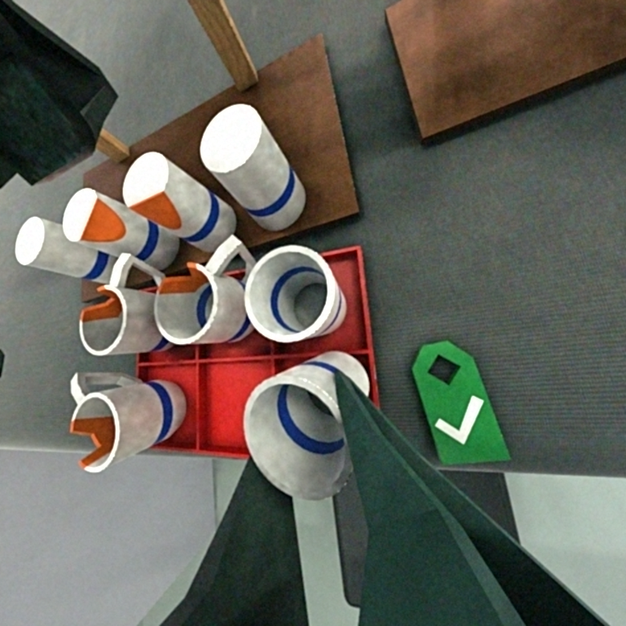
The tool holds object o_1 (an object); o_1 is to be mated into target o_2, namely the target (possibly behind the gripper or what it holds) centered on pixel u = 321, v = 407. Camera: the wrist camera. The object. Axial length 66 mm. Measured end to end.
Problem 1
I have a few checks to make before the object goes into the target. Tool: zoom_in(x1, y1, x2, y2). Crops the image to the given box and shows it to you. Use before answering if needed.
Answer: zoom_in(170, 190, 480, 500)
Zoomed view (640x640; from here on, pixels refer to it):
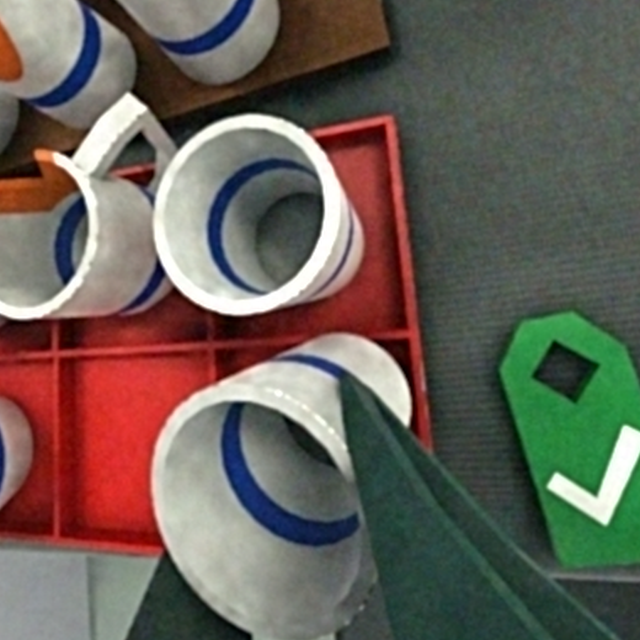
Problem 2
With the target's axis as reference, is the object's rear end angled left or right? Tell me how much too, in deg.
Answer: 6° left
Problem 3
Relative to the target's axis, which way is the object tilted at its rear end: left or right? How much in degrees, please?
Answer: 6° left
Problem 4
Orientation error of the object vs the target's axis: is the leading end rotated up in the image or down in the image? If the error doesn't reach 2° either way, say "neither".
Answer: up
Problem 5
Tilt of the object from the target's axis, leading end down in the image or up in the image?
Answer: up
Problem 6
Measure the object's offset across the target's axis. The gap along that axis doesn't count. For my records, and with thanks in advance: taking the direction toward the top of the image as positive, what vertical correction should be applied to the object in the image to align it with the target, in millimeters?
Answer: -20.4 mm
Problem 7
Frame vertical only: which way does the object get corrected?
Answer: Toward the bottom
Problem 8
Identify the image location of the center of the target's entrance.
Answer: (313, 450)
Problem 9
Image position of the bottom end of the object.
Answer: (345, 397)
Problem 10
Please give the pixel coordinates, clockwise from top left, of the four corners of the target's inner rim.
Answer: (213, 348), (409, 337), (435, 574), (224, 554)
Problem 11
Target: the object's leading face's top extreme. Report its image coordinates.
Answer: (341, 333)
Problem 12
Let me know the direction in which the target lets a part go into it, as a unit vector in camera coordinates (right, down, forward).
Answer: [0.30, 0.10, 0.95]
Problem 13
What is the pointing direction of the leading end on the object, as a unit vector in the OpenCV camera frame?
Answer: [0.39, -0.04, 0.92]
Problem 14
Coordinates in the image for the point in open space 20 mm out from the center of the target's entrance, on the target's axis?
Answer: (296, 471)
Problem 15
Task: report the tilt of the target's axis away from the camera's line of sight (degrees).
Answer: 24
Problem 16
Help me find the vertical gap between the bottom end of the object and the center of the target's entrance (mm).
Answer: 5.5
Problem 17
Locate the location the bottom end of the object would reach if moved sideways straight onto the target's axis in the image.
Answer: (309, 455)
